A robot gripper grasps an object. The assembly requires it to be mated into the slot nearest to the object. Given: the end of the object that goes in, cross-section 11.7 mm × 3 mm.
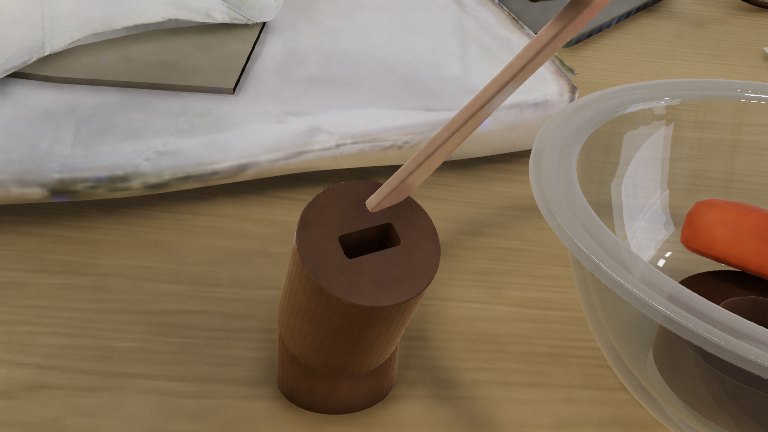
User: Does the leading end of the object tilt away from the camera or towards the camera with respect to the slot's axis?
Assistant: away

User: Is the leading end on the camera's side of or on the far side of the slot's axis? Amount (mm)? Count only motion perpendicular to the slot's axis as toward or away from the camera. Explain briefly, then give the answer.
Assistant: Leading end at [382, 203], slot at [369, 240]
Gap along the axis ≈ 16.9 mm
Pushed straight in, it lands at [368, 238]
Its miss has a component of 1.7 px away from the camera
Scale that way ≈ 3.22 px/mm
Offset = 1.7 / 3.22 = 0.5 mm
Final answer: 0.5 mm to the far side

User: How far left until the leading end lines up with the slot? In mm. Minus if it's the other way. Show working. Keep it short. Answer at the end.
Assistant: Leading end at [382, 203], slot at [369, 240]
Gap along the axis ≈ 16.9 mm
Pushed straight in, it lands at [368, 238]
Its miss has a component of 1.8 px left
Scale that way ≈ 3.82 px/mm
Offset = 1.8 / 3.82 = 0.5 mm
Final answer: -0.5

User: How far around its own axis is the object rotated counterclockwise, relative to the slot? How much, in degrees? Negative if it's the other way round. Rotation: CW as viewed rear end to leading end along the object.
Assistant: 9

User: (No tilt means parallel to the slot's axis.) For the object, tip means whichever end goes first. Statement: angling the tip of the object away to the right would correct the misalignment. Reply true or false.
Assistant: true
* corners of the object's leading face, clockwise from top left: [362, 204], [396, 191], [401, 202], [367, 215]
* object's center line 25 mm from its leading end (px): [429, 157]
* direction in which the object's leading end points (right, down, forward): [-0.42, 0.39, 0.82]
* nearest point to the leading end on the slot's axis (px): [383, 205]
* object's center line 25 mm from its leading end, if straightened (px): [405, 142]
